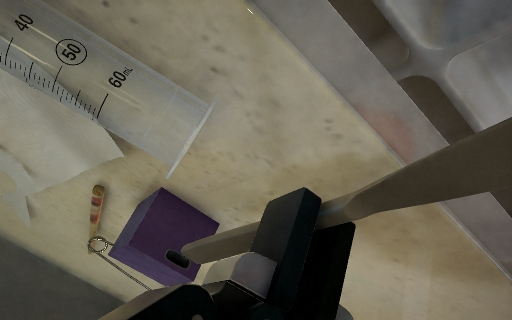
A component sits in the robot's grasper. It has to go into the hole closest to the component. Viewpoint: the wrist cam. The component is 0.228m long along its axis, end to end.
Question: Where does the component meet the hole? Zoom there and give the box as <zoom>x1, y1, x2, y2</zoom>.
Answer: <zoom>130, 200, 240, 310</zoom>
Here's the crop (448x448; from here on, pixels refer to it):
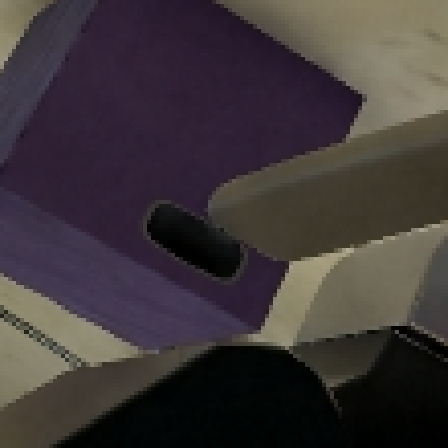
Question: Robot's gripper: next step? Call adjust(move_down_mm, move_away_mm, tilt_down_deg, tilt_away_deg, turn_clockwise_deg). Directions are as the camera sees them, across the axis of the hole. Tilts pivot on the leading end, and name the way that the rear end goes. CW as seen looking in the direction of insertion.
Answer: adjust(0.0, 5.5, 0, 0, 0)
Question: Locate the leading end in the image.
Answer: (247, 226)
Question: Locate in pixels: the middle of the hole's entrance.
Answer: (195, 241)
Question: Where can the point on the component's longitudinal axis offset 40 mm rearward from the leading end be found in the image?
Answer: (394, 181)
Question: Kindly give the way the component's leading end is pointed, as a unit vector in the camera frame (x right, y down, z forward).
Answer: [-0.54, 0.32, 0.78]
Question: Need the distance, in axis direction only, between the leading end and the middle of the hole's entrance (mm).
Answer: 31 mm
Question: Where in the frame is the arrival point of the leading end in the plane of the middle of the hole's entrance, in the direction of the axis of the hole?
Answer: (160, 251)
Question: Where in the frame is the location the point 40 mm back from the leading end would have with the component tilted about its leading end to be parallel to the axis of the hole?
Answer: (395, 183)
